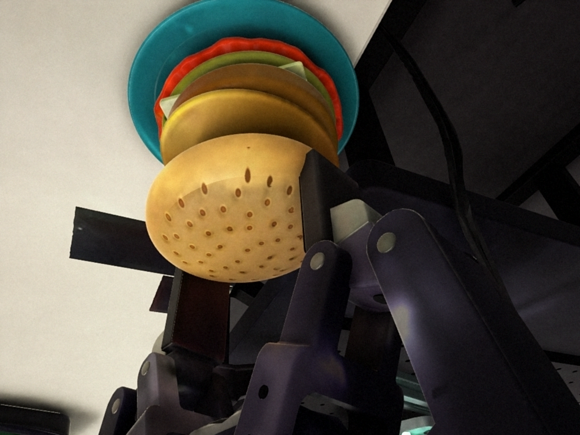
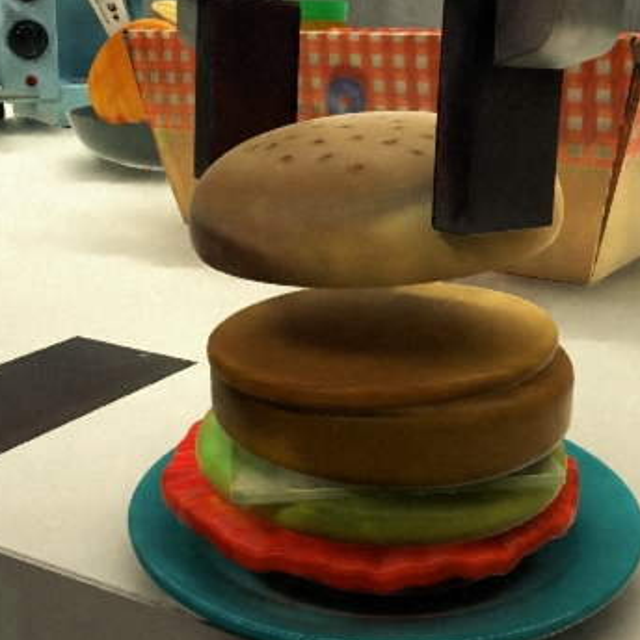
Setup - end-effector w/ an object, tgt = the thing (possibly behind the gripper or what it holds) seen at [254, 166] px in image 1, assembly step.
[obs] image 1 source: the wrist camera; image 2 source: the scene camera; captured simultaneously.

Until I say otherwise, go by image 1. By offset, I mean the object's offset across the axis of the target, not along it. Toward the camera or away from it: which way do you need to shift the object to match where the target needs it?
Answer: Toward

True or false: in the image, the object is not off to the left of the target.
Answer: False

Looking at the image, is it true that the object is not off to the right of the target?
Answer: Yes

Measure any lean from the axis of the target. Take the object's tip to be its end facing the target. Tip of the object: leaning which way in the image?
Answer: Left

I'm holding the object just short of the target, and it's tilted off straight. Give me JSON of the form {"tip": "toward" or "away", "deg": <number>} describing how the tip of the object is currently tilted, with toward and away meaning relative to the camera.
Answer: {"tip": "toward", "deg": 3}

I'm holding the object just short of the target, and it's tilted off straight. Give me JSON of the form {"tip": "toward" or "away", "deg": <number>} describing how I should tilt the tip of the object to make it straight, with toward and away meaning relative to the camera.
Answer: {"tip": "away", "deg": 3}

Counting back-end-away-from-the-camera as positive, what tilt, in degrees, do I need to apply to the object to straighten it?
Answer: -3 degrees
